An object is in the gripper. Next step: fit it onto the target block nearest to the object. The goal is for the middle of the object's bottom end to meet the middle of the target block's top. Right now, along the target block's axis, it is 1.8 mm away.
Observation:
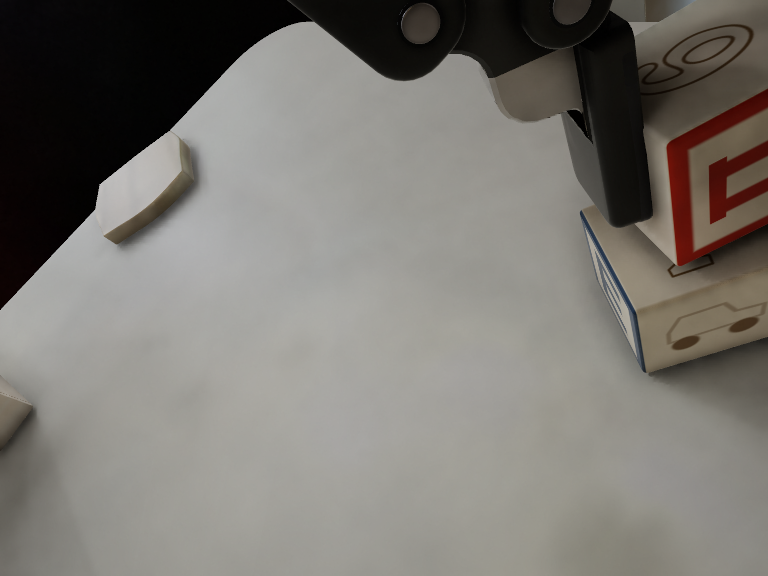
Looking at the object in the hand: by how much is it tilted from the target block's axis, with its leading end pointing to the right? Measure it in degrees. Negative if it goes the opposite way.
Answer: 2.0
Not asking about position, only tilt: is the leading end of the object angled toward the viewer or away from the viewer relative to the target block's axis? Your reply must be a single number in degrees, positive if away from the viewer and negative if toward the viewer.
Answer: -4.6
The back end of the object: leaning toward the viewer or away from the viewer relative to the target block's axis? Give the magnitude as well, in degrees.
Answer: 4.6° away
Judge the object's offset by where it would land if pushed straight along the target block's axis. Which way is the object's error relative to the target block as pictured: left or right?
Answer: Right
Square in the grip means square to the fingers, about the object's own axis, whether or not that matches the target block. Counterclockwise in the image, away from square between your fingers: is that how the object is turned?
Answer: Yes
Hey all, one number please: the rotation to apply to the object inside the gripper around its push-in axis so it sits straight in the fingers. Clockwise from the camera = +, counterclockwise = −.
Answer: 8.4°
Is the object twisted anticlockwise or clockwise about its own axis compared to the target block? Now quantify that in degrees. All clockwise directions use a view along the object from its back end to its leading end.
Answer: 8.8° anticlockwise
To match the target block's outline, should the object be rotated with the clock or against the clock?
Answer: with
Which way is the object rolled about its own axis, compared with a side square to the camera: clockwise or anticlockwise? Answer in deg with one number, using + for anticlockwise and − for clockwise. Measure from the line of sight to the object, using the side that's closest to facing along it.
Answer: 33.4
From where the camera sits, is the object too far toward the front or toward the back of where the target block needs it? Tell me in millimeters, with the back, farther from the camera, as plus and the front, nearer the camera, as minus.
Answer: +8.6 mm
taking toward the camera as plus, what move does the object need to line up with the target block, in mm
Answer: +8.6 mm
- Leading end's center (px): (703, 187)
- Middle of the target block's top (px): (678, 228)
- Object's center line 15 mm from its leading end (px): (701, 128)
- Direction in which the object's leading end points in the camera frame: [0.45, 0.58, 0.67]
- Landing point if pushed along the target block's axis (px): (703, 193)
